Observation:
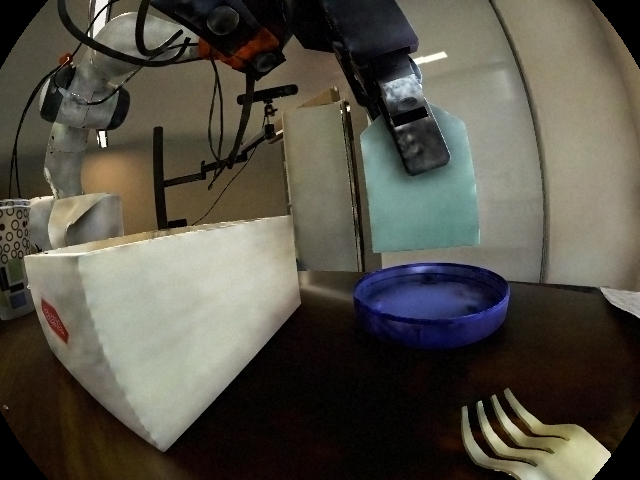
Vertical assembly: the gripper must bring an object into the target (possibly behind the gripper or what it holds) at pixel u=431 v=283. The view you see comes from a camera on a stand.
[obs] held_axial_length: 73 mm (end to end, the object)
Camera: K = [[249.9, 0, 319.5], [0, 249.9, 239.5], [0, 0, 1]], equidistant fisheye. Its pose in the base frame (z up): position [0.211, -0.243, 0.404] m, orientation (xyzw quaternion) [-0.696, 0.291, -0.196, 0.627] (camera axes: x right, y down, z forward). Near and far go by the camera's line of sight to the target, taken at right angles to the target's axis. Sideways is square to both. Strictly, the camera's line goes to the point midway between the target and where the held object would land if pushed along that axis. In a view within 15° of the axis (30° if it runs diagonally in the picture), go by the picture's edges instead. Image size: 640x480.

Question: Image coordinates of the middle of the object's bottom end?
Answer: [424, 243]
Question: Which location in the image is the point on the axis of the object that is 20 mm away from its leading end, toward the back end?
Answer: [421, 205]
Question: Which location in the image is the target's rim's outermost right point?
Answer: [505, 282]
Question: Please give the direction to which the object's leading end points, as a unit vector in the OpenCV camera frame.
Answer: [0.11, 0.99, 0.07]
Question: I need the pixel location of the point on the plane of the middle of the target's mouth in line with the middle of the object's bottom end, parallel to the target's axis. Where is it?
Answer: [424, 288]
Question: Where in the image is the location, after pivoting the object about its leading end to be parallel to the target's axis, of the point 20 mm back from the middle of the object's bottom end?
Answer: [423, 205]
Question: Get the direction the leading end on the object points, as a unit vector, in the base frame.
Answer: [-0.03, -0.06, -1.00]
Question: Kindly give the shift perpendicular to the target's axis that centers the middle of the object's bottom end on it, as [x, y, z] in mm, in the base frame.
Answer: [9.1, -0.2, 0.0]
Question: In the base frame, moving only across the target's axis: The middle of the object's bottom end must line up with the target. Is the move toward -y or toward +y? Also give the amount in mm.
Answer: -y, 0.2 mm
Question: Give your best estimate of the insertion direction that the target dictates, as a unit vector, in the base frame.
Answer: [0.00, 0.00, -1.00]
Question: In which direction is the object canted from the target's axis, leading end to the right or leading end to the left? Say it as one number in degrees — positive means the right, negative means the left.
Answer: 2
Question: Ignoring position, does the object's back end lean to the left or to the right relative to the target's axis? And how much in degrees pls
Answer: Left, 2°
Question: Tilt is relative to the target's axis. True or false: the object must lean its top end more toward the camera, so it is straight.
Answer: True
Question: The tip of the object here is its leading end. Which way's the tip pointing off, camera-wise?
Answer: Toward the camera.
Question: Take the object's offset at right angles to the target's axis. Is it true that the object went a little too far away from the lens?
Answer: No
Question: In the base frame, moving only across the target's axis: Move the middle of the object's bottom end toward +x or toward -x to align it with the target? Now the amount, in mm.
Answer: +x, 9.1 mm
